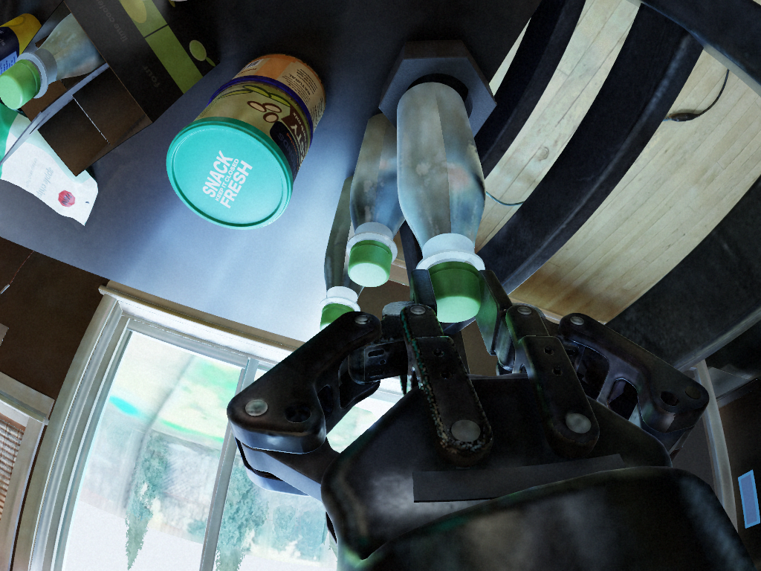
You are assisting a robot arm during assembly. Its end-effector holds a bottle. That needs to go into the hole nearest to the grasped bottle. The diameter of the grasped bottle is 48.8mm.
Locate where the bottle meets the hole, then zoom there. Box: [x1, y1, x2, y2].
[280, 60, 590, 370]
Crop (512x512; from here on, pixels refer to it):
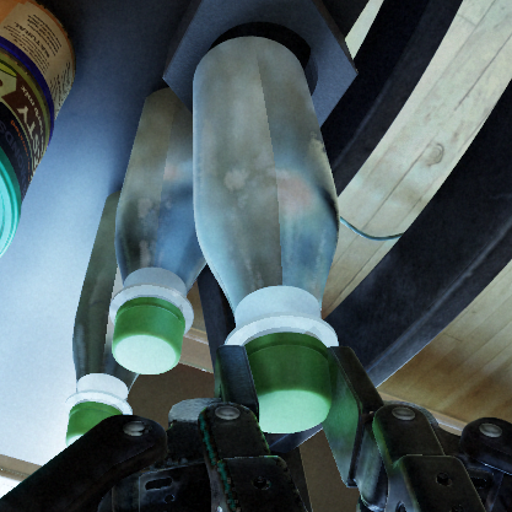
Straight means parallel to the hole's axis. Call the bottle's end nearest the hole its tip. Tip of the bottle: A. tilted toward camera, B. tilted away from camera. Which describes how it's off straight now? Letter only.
A
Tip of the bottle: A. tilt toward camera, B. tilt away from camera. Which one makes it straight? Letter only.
B
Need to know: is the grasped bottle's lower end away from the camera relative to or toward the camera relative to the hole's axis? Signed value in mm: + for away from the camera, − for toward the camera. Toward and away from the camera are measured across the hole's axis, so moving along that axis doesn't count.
4
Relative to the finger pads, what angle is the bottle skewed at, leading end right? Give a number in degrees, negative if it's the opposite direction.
0
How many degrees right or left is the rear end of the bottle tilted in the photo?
3° right.
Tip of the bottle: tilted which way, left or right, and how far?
3° to the left
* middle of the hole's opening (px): (260, 74)
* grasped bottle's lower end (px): (249, 85)
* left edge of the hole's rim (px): (202, 77)
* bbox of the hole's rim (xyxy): [202, 21, 318, 122]
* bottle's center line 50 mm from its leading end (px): (258, 151)
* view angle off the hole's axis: 25°
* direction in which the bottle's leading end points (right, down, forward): [0.03, -0.83, 0.56]
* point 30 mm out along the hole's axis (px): (263, 105)
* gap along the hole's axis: 4 mm
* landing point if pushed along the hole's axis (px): (249, 81)
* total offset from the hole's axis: 6 mm
